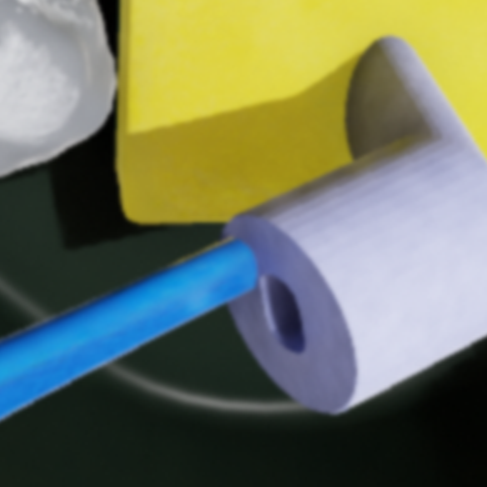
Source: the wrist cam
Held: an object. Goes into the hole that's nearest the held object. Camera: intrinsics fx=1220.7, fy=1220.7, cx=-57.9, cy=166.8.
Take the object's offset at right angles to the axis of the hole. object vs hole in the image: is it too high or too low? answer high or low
high
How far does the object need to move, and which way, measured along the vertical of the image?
9.8 mm toward the bottom
